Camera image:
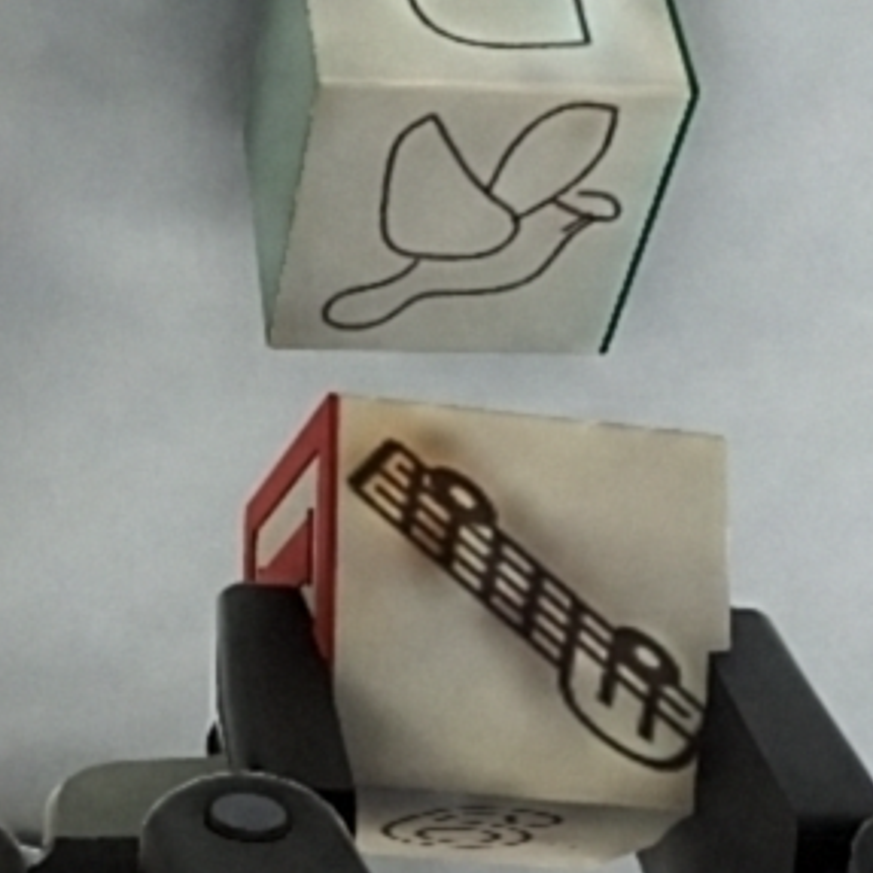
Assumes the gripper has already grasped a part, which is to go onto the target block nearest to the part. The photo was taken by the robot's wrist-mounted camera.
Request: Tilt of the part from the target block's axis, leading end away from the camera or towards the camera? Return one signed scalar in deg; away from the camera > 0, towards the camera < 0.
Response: -21
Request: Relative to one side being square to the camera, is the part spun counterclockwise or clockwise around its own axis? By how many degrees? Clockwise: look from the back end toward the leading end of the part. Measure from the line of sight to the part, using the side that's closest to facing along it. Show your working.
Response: Across its leading end, its midline runs from (282, 452) to (655, 491)
Square to the camera, that would run from (278, 470) to (669, 473)
So it's rolled about 17° clockwise
So: 17 degrees clockwise
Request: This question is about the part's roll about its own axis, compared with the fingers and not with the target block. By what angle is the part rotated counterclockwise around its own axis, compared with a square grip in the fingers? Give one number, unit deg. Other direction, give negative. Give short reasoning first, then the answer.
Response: Across its leading end, its midline runs from (282, 452) to (655, 491)
Square in the fingers, that would run from (278, 459) to (663, 484)
So it's rolled about 7° clockwise
So: -7
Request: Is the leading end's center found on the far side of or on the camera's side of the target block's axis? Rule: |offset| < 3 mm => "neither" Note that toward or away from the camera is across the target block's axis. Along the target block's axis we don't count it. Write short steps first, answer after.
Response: Leading end at (471, 471), target block at (472, 229)
Gap along the axis ≈ 24.5 mm
Pushed straight on, it lands at (429, 258)
Its miss has a component of 18.5 px away from the camera
Scale that way ≈ 8.65 px/mm
Offset = 18.5 / 8.65 = 2.1 mm
So: neither
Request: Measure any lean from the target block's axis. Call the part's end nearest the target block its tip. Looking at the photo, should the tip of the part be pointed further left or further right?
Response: It should be pointed further left.
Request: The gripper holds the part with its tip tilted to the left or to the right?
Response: The tip is tilted to the right.
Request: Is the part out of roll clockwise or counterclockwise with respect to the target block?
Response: Clockwise
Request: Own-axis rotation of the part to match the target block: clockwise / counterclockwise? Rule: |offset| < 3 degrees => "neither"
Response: Counterclockwise
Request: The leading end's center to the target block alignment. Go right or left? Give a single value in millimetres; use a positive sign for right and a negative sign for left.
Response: 4.0
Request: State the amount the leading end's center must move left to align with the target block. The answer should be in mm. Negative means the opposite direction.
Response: -4.0
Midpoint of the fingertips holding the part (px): (474, 722)
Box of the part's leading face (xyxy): [244, 388, 729, 541]
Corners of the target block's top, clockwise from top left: (315, 77), (703, 91), (607, 360), (264, 353)
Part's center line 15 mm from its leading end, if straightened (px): (501, 620)
